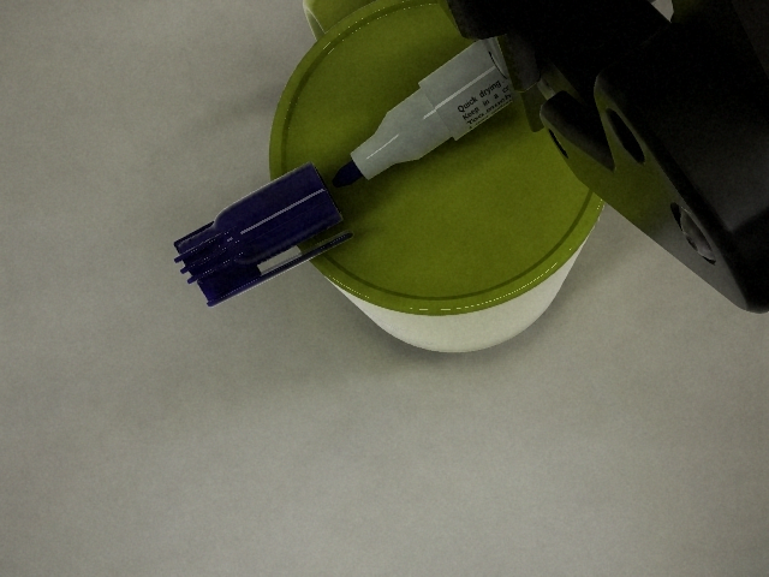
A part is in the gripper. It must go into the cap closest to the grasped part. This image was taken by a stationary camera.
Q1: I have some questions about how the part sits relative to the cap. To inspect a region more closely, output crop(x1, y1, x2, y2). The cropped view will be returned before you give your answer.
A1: crop(280, 110, 430, 260)
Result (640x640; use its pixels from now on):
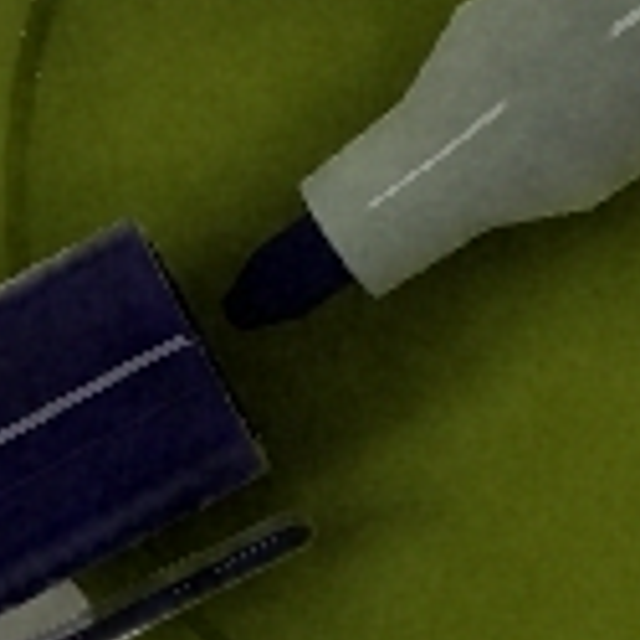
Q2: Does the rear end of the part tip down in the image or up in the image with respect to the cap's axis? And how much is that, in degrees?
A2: up, 7°
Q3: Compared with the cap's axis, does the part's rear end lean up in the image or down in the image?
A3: up
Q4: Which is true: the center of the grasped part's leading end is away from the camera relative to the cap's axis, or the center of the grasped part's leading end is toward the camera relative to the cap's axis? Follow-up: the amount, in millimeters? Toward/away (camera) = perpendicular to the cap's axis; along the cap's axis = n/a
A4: Can't tell exactly from this view: somewhere between 27.0 mm toward and 3.0 mm away. I'd look again from closer, or from another side.
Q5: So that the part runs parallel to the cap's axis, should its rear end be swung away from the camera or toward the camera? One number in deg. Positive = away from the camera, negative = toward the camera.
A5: 8
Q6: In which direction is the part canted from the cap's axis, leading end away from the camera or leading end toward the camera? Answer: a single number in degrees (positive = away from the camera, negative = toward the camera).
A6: 8
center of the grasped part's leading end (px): (225, 320)
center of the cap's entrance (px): (203, 342)
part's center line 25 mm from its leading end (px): (612, 46)
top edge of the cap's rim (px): (143, 231)
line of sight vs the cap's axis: 88°
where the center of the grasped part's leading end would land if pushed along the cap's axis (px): (198, 335)
